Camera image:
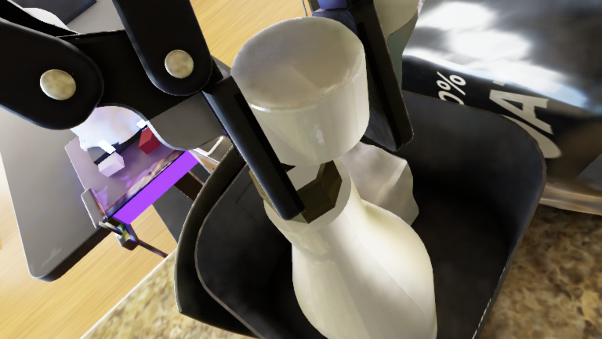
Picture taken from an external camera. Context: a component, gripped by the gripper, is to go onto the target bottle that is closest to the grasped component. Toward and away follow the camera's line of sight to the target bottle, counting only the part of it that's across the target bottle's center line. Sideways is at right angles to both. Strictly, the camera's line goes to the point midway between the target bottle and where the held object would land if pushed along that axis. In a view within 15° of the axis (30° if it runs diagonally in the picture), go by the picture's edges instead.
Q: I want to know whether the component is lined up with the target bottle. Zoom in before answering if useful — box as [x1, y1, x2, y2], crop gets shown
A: [200, 0, 450, 250]
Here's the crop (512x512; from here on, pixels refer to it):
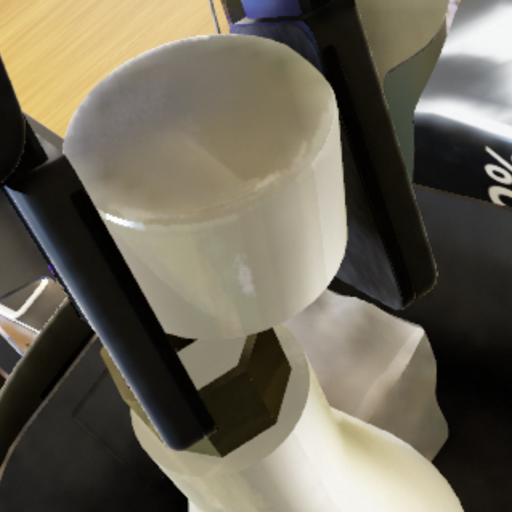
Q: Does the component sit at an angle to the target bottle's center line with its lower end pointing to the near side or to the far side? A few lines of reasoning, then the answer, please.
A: Lower end at [225, 239]
10 mm back along its center line: [210, 183]
If it were straight, that would be at [199, 184]
The difference has a component of 3.3 px to the near side
At about 5.76 px/mm, that's 3.3 / 5.76 = 0.6 mm
Its back end leans asin(0.6 / 10) = 3° that way, so its lower end points to the far side
=> Far side
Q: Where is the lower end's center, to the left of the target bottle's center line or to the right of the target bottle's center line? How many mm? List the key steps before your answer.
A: Lower end at [225, 239], target bottle at [179, 331]
Gap along the axis ≈ 13.3 mm
Pushed straight on, it lands at [253, 298]
Its miss has a component of 79.8 px right
Scale that way ≈ 6.96 px/mm
Offset = 79.8 / 6.96 = 11.5 mm
=> 11.5 mm right
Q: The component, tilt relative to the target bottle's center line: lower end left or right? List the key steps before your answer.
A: Lower end at [225, 239]
10 mm back along its center line: [210, 183]
If it were straight, that would be at [199, 184]
The difference has a component of 10.4 px right
At about 8.57 px/mm, that's 10.4 / 8.57 = 1.2 mm
Its back end leans asin(1.2 / 10) = 7° that way, so its lower end points left
=> Left
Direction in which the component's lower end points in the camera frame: [0.19, 0.53, 0.82]
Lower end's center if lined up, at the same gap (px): [143, 276]
